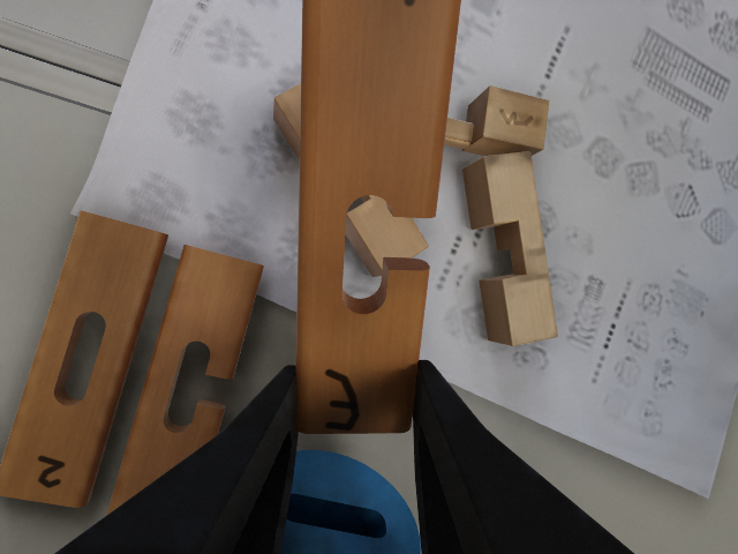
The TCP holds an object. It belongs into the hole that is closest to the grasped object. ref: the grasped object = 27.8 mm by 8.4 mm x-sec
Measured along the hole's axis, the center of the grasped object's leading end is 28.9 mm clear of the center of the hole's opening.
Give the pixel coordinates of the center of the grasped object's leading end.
(353, 422)
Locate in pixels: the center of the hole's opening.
(335, 515)
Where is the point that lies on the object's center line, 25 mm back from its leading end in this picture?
(359, 328)
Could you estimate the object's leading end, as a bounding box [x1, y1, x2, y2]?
[295, 411, 411, 433]
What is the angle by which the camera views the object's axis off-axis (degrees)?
53°
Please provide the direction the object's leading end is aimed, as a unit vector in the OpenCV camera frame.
[-0.07, 0.94, 0.34]
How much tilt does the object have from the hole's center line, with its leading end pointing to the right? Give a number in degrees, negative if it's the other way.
15
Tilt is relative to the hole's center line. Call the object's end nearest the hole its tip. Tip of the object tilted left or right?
Right
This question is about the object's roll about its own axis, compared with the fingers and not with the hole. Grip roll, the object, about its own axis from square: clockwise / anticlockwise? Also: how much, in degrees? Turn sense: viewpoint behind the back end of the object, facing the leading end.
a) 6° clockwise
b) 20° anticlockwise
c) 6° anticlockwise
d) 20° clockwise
c
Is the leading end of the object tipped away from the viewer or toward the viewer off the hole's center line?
away
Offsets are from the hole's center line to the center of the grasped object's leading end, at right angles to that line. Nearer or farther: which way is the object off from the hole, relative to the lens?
Nearer
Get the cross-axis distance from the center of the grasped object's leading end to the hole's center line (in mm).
5 mm
